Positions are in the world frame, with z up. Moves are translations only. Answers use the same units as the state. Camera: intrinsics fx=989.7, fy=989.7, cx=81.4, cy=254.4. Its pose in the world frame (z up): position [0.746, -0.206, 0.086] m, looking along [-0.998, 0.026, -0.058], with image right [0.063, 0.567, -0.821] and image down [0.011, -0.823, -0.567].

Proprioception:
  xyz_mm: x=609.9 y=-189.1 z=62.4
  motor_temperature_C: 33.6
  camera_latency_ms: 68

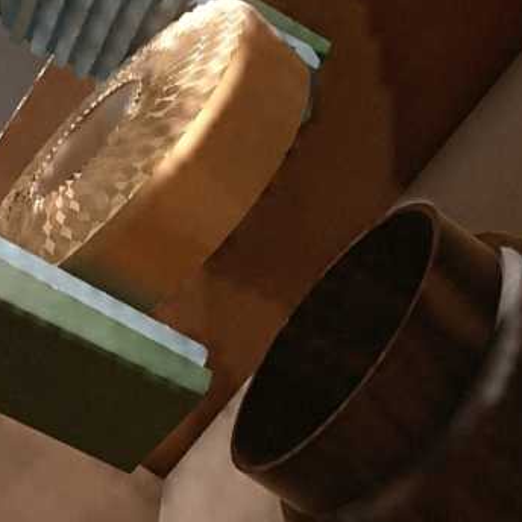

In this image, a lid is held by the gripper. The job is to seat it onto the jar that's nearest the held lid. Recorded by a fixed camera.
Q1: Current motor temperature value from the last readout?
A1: 33.6 C
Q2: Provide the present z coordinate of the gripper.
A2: 62.4
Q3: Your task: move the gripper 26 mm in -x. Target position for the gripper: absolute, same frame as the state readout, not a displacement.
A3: x=583.9 y=-189.1 z=62.4
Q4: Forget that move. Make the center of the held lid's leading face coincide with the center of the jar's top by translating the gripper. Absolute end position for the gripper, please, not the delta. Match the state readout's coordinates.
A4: x=606.7 y=-190.3 z=31.0
